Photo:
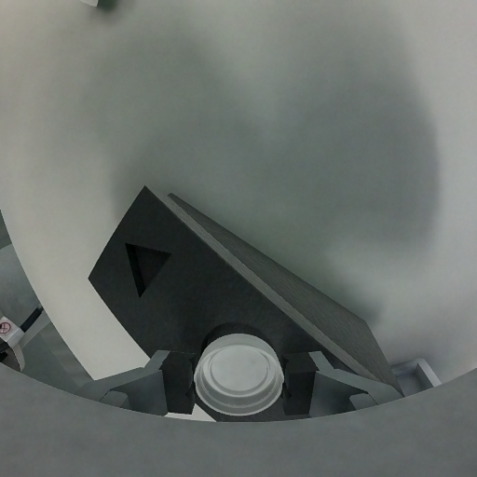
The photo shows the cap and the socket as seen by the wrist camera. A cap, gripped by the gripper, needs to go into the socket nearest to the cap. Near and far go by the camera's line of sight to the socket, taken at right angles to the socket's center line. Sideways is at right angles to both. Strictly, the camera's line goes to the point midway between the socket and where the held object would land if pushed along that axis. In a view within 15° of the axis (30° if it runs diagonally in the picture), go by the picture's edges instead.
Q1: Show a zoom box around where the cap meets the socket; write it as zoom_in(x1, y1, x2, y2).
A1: zoom_in(140, 270, 310, 440)
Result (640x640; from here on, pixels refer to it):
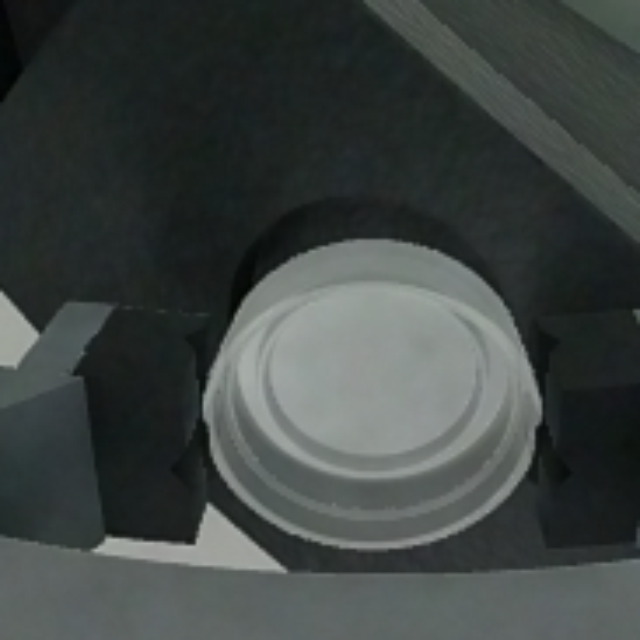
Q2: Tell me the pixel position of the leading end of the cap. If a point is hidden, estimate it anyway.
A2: [373, 368]
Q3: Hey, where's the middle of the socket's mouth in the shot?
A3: [365, 334]
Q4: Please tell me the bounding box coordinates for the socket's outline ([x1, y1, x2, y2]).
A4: [229, 195, 513, 457]
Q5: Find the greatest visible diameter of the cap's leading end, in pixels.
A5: 294
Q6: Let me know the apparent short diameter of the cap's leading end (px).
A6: 244
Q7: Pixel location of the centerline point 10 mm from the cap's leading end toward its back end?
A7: [372, 418]
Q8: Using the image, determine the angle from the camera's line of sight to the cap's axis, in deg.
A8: 30.4
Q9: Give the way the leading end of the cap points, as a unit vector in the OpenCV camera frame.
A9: [0.01, 0.00, 1.00]
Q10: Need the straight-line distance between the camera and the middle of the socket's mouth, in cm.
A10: 10.5 cm
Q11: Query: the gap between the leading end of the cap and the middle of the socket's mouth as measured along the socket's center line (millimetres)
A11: 4.3
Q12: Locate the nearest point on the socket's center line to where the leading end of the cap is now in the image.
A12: [354, 350]
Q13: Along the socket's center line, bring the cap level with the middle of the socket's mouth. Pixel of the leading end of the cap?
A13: [383, 352]
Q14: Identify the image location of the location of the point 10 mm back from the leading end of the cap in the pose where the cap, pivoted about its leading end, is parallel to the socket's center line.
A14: [345, 410]
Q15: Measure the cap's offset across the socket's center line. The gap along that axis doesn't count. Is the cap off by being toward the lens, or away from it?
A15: Away from the lens, 0.7 mm.
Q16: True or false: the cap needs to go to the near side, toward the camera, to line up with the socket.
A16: True
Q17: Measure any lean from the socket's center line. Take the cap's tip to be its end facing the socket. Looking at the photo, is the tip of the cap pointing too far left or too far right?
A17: It's pointing too far left.
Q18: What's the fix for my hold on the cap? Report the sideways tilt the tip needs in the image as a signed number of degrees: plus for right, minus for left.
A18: 14.8°
